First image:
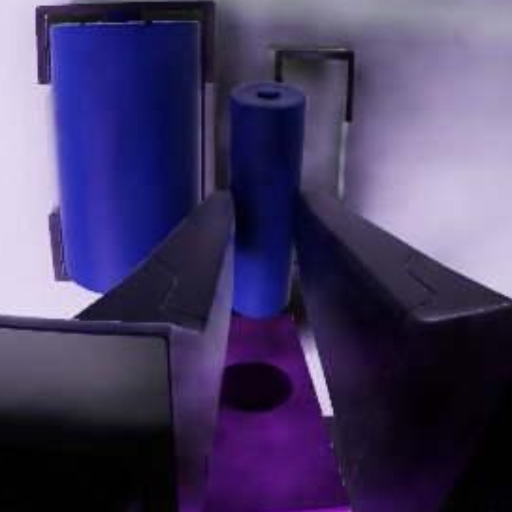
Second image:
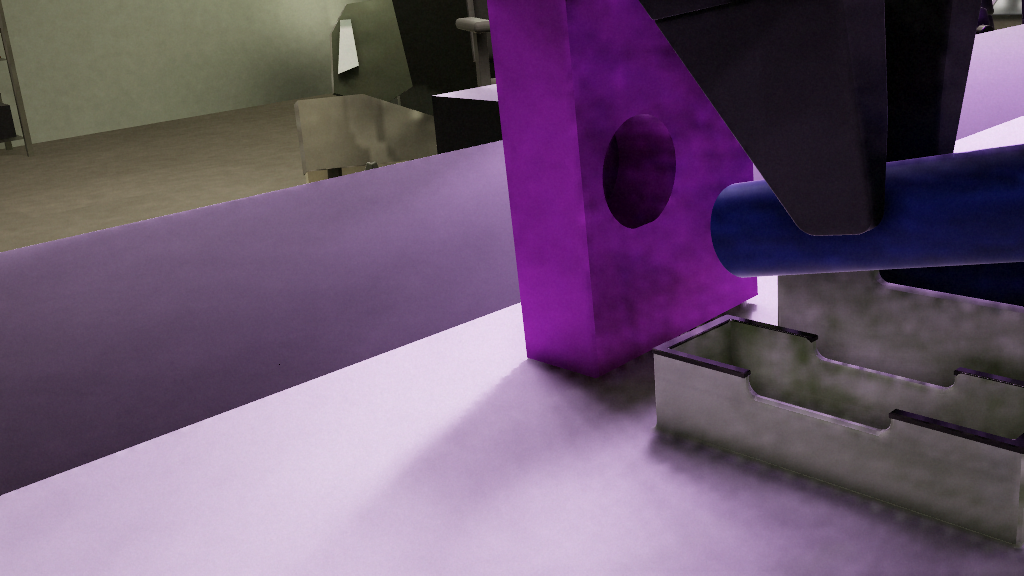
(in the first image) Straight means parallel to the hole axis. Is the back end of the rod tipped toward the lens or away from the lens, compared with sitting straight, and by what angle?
Toward the lens, 12°

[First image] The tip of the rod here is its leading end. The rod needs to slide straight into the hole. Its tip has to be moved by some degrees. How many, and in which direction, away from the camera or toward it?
12 degrees, toward the camera.

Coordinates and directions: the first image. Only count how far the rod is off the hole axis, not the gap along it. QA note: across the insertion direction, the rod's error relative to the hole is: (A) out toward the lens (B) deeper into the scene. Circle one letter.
B

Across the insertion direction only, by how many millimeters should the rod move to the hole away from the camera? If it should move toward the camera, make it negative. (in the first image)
-7.5 mm

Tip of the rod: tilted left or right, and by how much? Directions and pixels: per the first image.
Left by 2°
